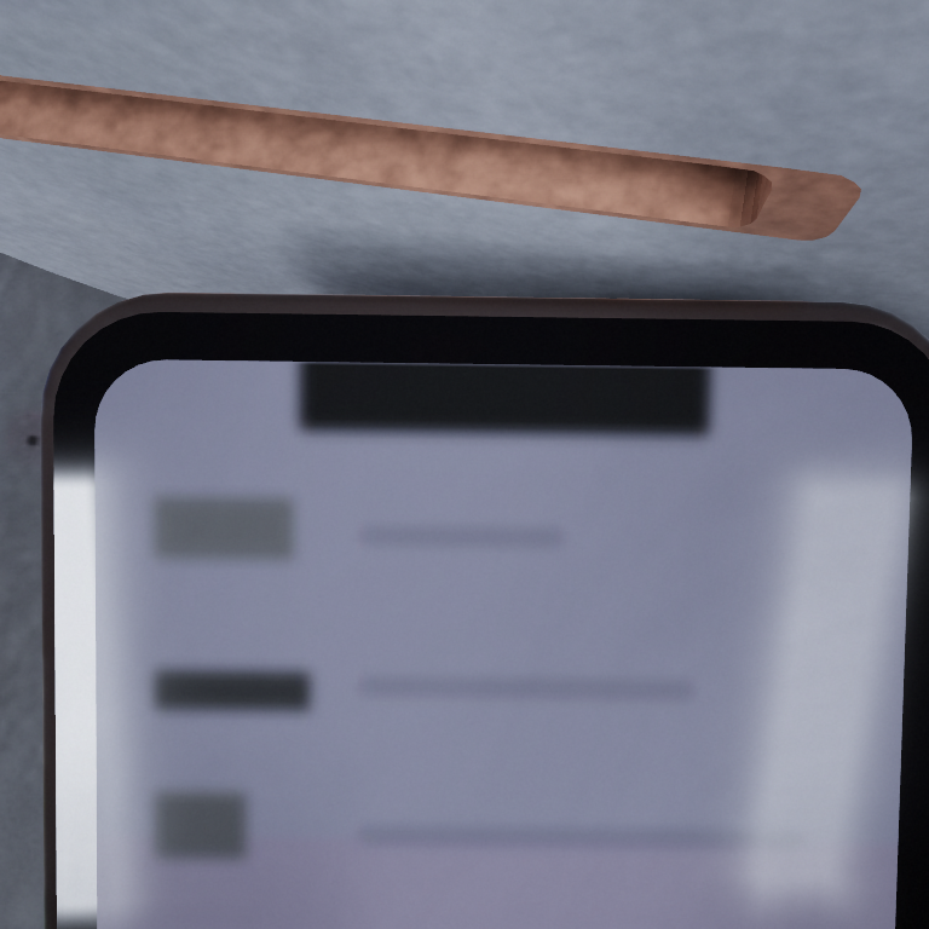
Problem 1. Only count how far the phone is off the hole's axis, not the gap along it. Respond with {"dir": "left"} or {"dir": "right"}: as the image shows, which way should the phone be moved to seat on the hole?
{"dir": "left"}

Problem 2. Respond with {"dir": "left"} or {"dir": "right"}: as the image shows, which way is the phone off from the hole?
{"dir": "right"}

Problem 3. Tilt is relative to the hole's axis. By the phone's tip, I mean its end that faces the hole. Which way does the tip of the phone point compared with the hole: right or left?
Left

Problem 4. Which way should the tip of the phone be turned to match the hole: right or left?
Right

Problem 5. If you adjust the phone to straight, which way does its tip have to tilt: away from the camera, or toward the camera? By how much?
Away from the camera, 10 degrees

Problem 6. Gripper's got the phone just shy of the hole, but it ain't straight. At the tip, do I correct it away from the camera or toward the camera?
Away
